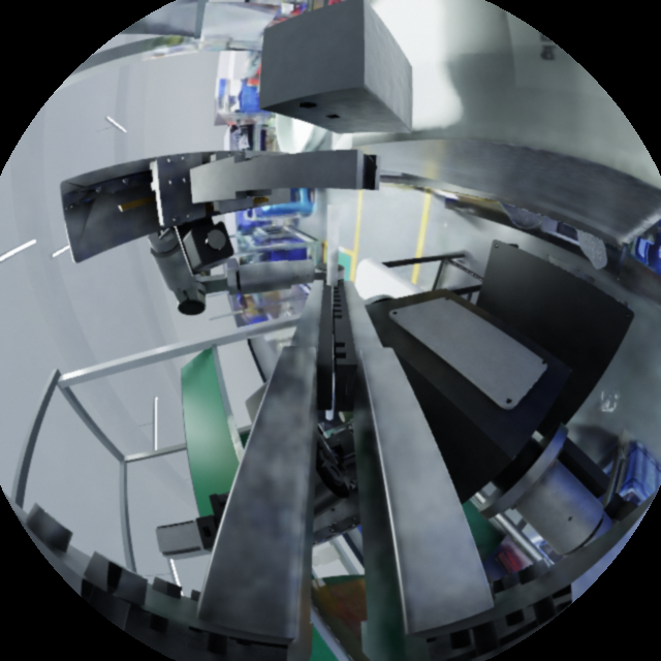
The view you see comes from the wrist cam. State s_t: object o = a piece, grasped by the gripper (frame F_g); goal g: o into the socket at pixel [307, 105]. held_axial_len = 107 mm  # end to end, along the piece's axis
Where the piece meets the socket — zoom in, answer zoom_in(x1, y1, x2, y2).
zoom_in(220, 80, 460, 320)
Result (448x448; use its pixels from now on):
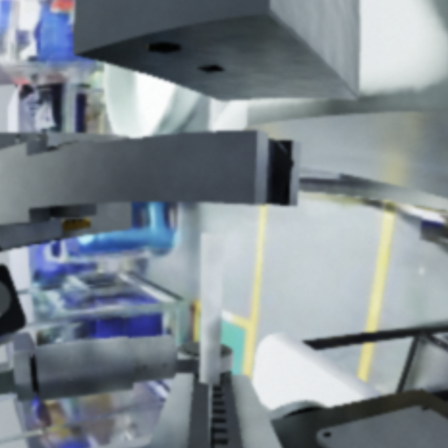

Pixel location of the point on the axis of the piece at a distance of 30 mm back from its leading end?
(209, 387)

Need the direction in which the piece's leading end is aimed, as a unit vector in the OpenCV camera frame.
[0.01, -0.83, -0.56]

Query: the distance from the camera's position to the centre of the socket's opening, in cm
9.0 cm

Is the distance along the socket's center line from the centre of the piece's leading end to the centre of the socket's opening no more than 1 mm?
no

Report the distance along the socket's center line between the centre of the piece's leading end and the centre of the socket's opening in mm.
34.8 mm

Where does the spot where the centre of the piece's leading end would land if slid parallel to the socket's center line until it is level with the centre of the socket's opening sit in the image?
(216, 46)

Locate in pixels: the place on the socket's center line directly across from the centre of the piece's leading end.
(161, 233)

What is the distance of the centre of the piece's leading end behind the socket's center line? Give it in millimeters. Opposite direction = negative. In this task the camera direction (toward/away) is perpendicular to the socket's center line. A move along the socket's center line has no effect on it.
-0.8

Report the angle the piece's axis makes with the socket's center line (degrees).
2°
